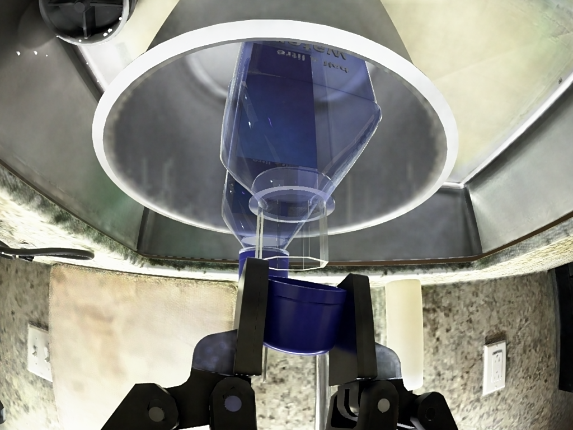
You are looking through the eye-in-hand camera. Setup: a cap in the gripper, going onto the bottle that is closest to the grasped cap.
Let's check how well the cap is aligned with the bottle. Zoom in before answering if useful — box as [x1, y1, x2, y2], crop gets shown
[210, 220, 360, 370]
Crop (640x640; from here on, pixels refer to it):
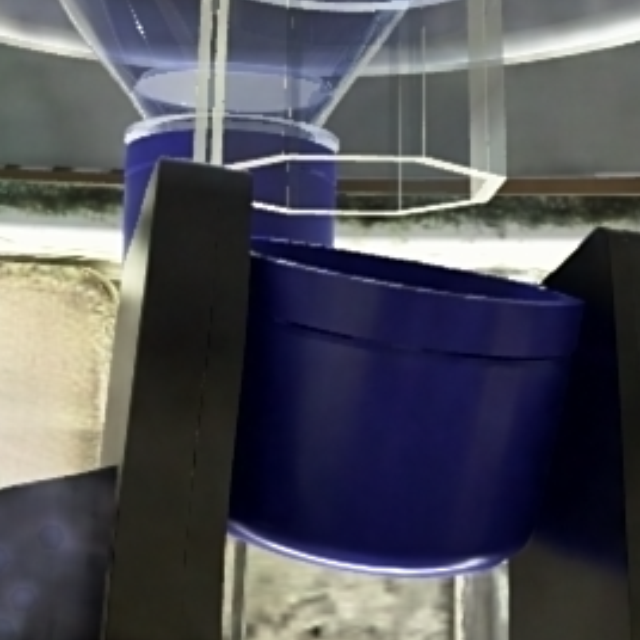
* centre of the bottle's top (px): x=347, y=188
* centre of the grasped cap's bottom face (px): x=397, y=269
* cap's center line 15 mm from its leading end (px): x=364, y=441
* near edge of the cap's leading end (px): x=393, y=286
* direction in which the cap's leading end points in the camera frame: [0.18, -0.97, 0.16]
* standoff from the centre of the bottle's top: 6 mm
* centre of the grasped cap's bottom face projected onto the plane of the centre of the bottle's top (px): x=397, y=197
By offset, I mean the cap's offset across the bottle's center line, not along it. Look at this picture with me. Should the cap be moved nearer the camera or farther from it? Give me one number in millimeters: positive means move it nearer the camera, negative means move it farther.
+4 mm
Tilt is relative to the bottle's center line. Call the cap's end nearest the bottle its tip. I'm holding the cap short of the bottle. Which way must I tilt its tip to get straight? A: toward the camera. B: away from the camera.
B
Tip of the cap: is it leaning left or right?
Right.
